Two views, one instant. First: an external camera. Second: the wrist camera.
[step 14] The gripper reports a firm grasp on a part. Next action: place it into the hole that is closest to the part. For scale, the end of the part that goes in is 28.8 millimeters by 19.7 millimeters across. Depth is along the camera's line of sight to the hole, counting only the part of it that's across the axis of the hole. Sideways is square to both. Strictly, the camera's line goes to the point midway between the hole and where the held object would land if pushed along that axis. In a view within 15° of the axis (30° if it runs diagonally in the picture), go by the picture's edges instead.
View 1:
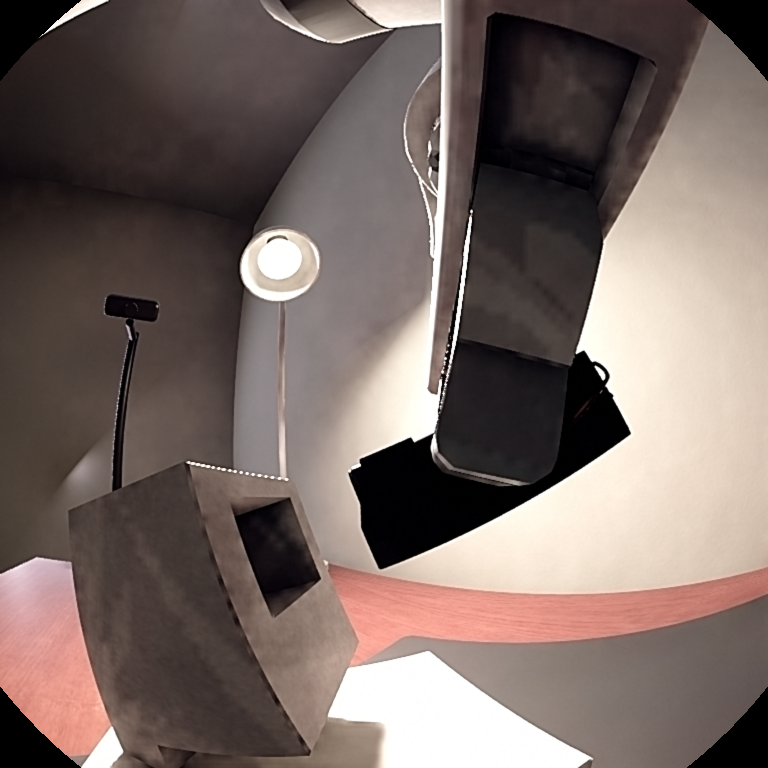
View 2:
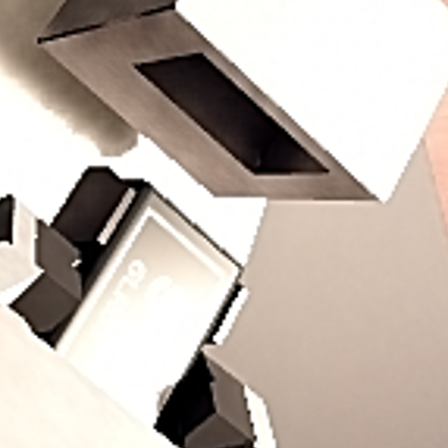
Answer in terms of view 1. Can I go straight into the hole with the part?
No. Turn the part 2° counterclockwise, as seen from its back end. Then slide it straight in.
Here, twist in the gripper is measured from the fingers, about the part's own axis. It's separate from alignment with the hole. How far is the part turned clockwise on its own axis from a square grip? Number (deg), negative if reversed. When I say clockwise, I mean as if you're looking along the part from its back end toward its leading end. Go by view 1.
+2
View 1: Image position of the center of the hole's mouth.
[282, 546]
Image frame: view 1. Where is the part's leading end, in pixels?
[369, 518]
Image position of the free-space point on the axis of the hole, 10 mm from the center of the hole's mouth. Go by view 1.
[321, 534]
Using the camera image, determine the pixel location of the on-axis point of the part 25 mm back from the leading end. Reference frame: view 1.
[475, 470]
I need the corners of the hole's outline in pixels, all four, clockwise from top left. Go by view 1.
[228, 495], [290, 497], [321, 579], [272, 619]
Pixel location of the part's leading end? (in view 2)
[170, 215]
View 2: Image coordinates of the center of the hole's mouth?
[228, 117]
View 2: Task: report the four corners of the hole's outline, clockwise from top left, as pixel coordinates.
[131, 65], [201, 52], [332, 173], [253, 174]
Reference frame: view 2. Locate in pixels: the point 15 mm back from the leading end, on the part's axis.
[126, 290]
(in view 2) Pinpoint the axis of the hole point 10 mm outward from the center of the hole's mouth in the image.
[201, 162]
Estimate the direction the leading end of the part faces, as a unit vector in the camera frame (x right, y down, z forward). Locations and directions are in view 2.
[0.52, -0.73, 0.44]
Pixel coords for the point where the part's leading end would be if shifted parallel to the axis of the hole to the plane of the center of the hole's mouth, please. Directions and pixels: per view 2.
[229, 119]
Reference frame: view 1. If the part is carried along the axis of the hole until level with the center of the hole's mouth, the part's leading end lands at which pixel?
[283, 547]
